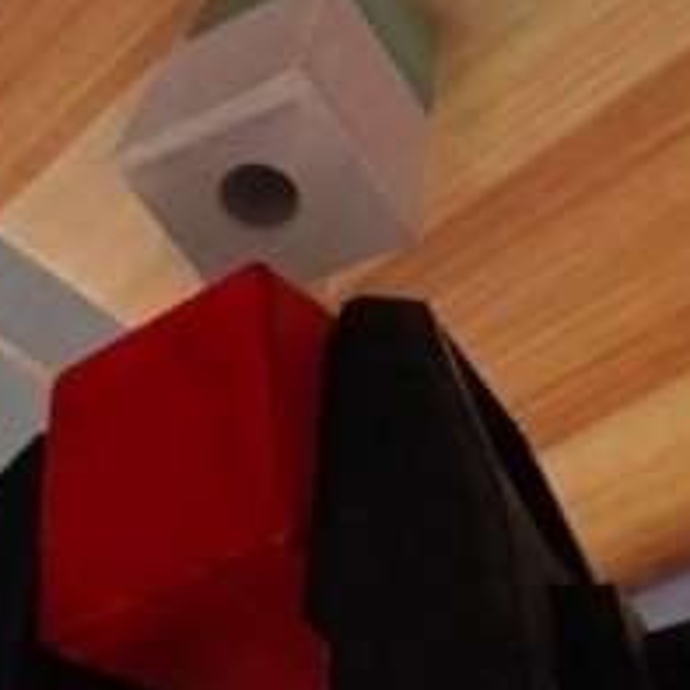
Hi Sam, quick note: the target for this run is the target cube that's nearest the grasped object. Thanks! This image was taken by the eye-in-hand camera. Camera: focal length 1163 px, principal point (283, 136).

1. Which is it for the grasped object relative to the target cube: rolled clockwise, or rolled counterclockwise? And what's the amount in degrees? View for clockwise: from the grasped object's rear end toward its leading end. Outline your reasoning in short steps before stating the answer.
Across its leading end, its midline runs from (145, 429) to (353, 318)
Matched to the target cube, that would run from (138, 425) to (359, 323)
So it's rolled about 5° counterclockwise
Answer: counterclockwise, 5 deg

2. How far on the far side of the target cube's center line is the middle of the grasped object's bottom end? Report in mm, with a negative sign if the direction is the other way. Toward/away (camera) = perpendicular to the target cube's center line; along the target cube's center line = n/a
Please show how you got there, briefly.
Leading end at (244, 376), target cube at (262, 203)
Gap along the axis ≈ 29.2 mm
Pushed straight on, it lands at (287, 211)
Its miss has a component of 0.7 px farther from the camera
Scale that way ≈ 6.08 px/mm
Offset = 0.7 / 6.08 = 0.1 mm
Answer: +0.1

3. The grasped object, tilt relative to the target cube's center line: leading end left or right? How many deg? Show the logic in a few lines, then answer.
Leading end at (244, 376)
20 mm back along its center line: (258, 551)
If it were straight, that would be at (204, 530)
The difference has a component of 58.3 px right
At about 10.57 px/mm, that's 58.3 / 10.57 = 5.5 mm
Its rear end leans asin(5.5 / 20) = 16° that way, so its leading end points left
Answer: left, 16 deg

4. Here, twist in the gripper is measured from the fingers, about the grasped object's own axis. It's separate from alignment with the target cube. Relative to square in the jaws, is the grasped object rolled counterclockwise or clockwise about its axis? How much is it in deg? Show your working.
Across its leading end, its midline runs from (145, 429) to (353, 318)
Square in the fingers, that would run from (136, 423) to (361, 324)
So it's rolled about 6° counterclockwise
Answer: counterclockwise, 6 deg

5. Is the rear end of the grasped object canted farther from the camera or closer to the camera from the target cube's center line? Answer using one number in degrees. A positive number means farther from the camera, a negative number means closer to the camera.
+7

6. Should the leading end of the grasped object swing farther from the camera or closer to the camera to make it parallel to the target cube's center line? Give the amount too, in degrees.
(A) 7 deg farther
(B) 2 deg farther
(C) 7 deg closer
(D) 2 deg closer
A
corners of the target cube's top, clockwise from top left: (102, 162), (300, 67), (423, 244), (229, 318)
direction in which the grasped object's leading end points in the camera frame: [-0.09, -0.69, 0.72]
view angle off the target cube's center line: 39 deg
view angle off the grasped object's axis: 56 deg
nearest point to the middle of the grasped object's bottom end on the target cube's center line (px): (214, 366)
